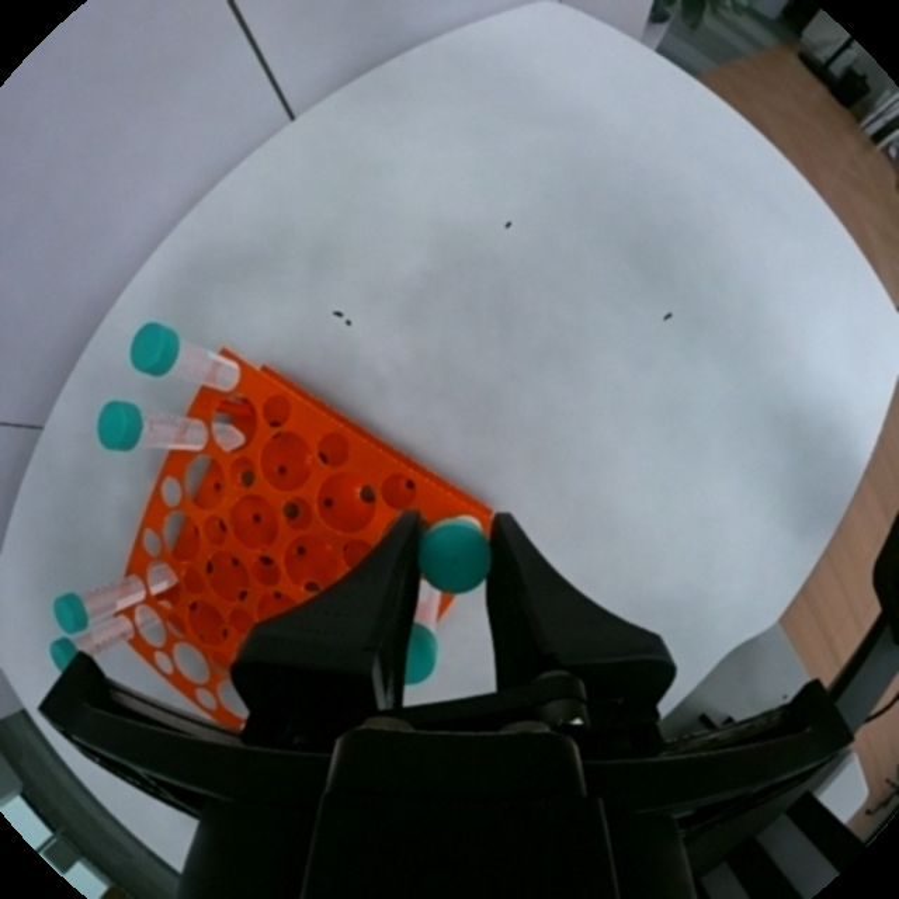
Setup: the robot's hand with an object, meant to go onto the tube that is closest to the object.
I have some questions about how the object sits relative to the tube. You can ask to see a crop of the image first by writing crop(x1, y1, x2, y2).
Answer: crop(370, 480, 540, 650)
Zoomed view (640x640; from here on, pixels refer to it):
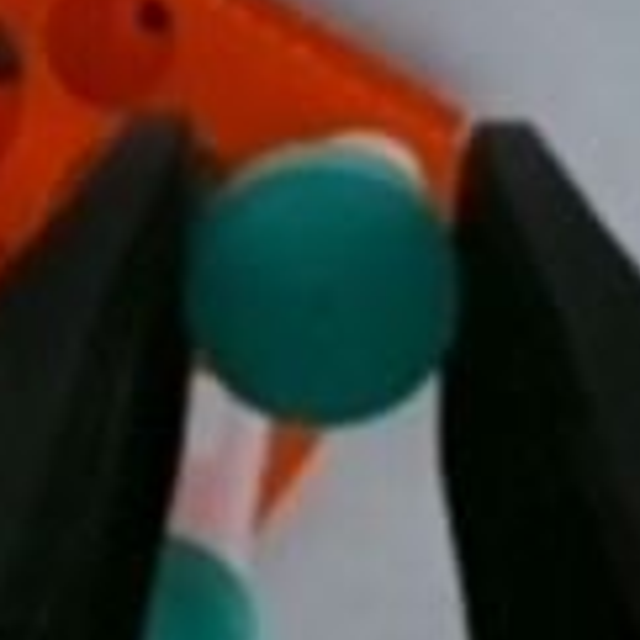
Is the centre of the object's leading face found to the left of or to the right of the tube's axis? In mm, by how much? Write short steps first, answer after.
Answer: Leading end at [322, 271], tube at [366, 346]
Gap along the axis ≈ 0.3 mm
Pushed straight on, it lands at [322, 271]
Its miss has a component of 42.5 px to the left
Scale that way ≈ 12.45 px/mm
Offset = 42.5 / 12.45 = 3.4 mm
Answer: Left, 3.4 mm
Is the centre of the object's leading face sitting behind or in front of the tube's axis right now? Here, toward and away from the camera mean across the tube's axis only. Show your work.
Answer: Leading end at [322, 271], tube at [366, 346]
Gap along the axis ≈ 0.3 mm
Pushed straight on, it lands at [322, 271]
Its miss has a component of 76.1 px toward the viewer
Scale that way ≈ 11.85 px/mm
Offset = 76.1 / 11.85 = 6.4 mm
Answer: In front
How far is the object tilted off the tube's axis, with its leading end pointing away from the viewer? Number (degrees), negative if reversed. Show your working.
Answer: Leading end at [322, 271]
10 mm back along its center line: [322, 301]
If it were straight, that would be at [321, 304]
The difference has a component of 2.9 px toward the viewer
At about 13.02 px/mm, that's 2.9 / 13.02 = 0.2 mm
Its back end leans asin(0.2 / 10) = 1° that way, so its leading end points away from the viewer
Answer: 1
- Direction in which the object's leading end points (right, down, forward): [0.01, 0.04, 1.00]
